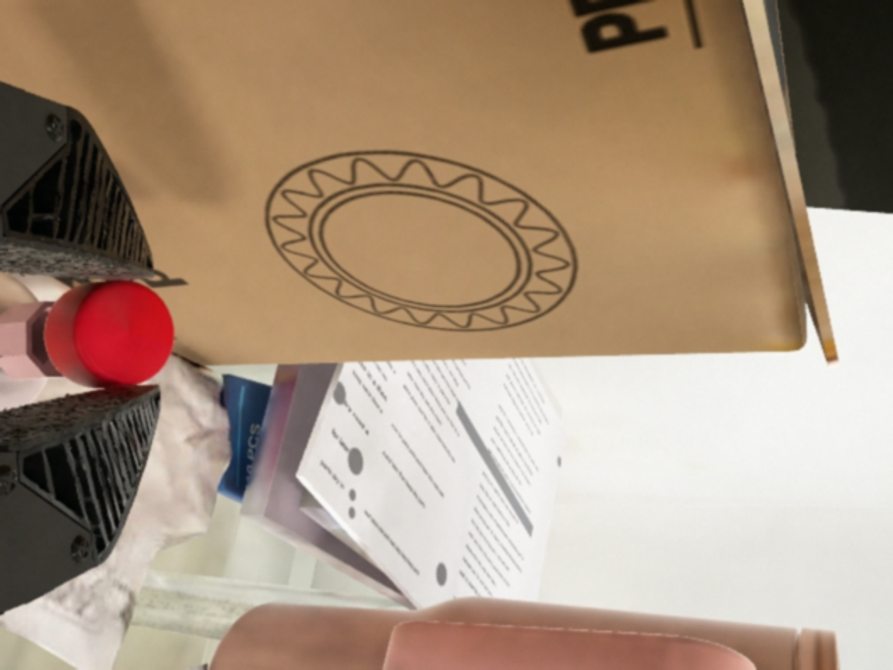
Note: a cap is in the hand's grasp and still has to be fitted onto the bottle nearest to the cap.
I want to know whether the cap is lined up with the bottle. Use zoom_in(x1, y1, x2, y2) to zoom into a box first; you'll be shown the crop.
zoom_in(0, 230, 240, 470)
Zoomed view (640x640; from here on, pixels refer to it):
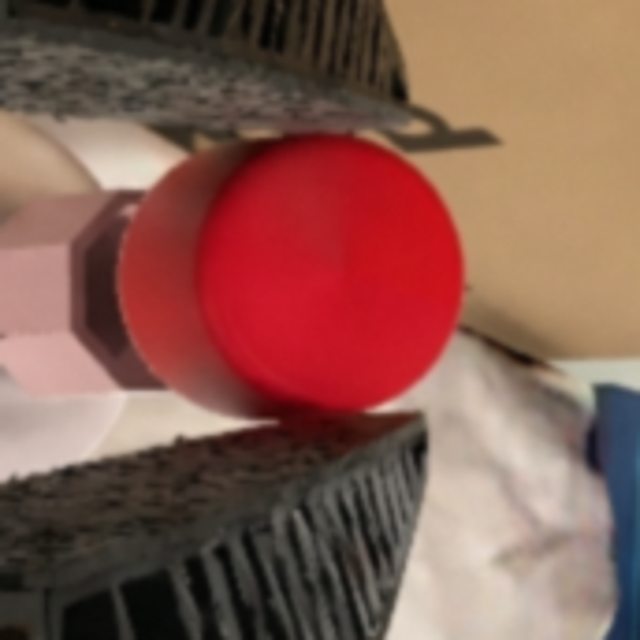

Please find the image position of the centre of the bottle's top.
(159, 289)

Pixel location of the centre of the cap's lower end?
(253, 281)

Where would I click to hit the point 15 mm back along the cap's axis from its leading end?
(341, 273)

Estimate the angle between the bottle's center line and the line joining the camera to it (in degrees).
40 deg

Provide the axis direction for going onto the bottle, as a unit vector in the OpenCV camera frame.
[-0.90, 0.06, 0.43]

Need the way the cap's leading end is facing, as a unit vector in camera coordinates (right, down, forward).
[-0.75, 0.04, 0.66]

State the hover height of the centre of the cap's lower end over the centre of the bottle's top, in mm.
11 mm

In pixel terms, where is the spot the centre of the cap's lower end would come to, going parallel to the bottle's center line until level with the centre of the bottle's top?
(162, 288)

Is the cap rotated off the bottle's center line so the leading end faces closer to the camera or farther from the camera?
farther

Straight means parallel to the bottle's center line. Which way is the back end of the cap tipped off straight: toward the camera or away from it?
The back end is tipped toward the camera.

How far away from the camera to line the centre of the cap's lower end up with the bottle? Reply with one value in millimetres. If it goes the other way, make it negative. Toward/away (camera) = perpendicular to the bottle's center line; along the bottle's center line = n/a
0
